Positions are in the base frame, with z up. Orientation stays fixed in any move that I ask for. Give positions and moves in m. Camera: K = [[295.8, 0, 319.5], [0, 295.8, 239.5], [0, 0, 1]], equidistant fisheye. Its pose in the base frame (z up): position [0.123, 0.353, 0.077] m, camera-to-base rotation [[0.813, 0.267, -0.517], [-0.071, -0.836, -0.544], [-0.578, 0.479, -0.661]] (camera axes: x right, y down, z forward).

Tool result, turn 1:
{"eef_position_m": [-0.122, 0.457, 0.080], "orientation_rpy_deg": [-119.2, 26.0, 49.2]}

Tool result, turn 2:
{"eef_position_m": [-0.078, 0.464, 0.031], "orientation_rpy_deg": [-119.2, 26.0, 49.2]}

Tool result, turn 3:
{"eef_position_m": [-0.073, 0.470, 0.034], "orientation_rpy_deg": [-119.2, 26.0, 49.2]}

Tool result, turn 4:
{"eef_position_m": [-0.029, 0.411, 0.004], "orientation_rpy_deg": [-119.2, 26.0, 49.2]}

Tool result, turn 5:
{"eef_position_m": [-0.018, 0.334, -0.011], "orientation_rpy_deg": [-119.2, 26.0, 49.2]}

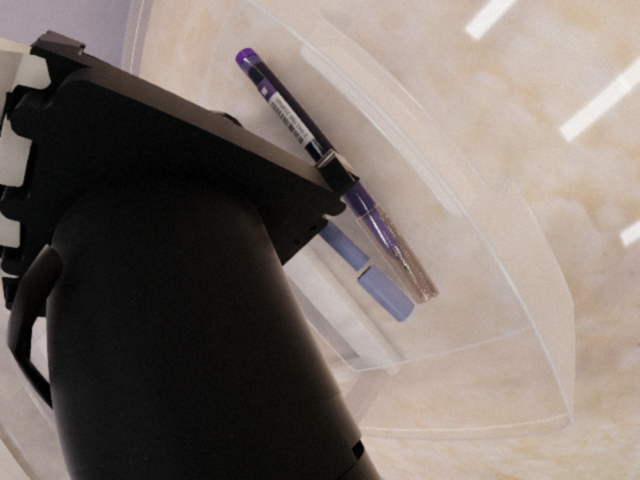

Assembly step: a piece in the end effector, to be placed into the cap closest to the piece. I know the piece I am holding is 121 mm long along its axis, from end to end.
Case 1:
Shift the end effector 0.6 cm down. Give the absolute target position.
[-0.018, 0.334, -0.017]

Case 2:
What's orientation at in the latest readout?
[-119.2, 26.0, 49.2]

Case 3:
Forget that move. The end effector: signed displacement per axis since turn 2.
[0.060, -0.130, -0.042]

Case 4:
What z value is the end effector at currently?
-0.011 m
